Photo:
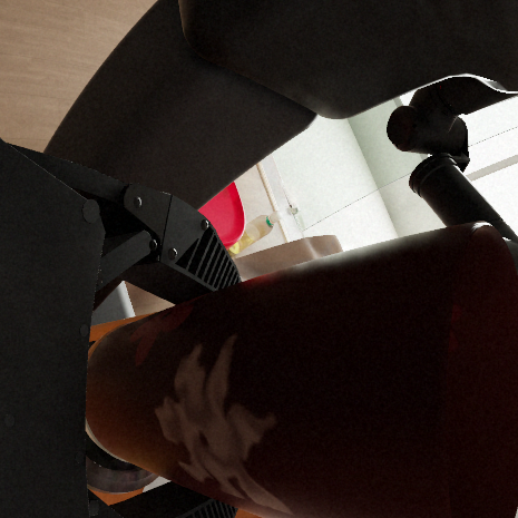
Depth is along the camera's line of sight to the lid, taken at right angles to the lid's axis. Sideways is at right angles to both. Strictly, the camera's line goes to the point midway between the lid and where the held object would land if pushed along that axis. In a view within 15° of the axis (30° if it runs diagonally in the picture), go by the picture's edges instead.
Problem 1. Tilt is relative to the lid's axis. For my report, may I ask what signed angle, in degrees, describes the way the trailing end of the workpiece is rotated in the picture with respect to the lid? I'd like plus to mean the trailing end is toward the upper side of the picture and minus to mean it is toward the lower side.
-15°
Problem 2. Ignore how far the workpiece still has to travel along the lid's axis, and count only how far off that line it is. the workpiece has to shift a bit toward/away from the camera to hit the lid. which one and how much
away, 10.4 mm
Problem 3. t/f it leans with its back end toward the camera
true
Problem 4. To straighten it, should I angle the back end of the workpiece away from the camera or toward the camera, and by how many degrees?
Away from the camera, 8 degrees
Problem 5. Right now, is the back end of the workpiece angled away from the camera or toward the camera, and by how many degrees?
Toward the camera, 8 degrees
